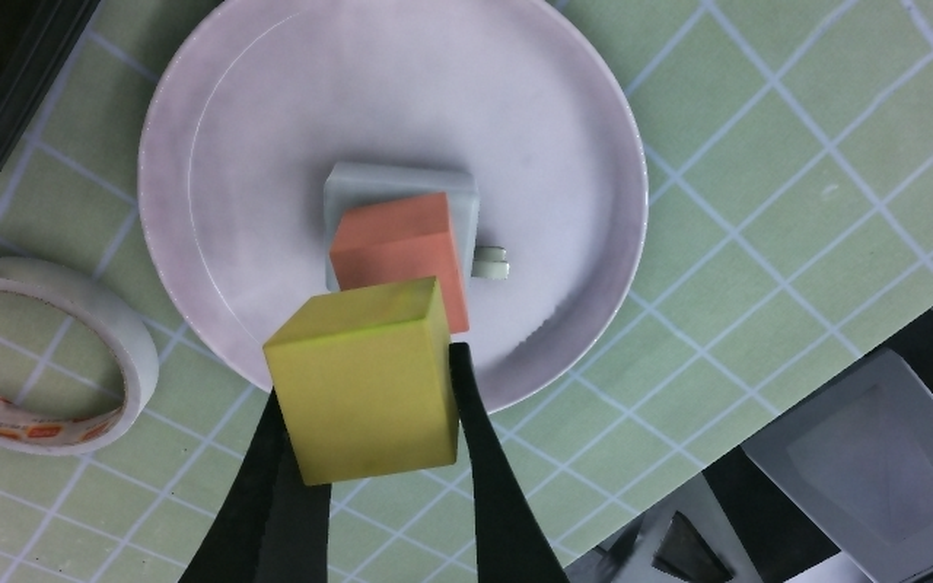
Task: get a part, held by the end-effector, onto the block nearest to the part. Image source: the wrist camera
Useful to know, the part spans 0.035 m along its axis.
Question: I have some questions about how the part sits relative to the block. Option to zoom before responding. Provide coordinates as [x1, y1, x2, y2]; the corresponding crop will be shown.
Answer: [160, 180, 560, 580]
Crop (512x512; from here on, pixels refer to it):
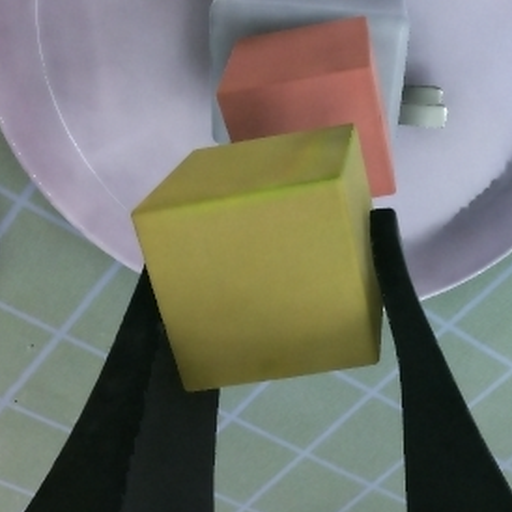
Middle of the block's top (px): [310, 146]
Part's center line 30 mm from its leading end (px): [264, 277]
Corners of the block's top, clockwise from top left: [213, 93], [370, 64], [398, 195], [255, 220]
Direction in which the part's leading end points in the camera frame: [0.02, -0.28, 0.96]
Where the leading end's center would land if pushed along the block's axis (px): [298, 160]
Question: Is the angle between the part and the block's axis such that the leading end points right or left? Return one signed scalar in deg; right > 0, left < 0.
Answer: 6
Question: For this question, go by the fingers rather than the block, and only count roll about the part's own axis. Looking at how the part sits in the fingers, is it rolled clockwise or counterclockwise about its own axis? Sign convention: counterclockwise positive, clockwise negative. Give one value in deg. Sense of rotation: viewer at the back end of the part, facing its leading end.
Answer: 3
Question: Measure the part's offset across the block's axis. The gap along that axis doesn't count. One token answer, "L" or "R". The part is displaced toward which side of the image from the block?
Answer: L
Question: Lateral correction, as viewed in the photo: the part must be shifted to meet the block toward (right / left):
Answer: Right
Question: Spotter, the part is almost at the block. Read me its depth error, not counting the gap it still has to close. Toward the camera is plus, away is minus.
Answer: -3.9 mm
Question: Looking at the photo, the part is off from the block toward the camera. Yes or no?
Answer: No
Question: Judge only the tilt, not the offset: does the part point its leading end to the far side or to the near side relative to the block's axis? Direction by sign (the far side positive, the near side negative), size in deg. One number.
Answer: 12
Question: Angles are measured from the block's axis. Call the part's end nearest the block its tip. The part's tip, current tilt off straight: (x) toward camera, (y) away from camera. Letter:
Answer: y
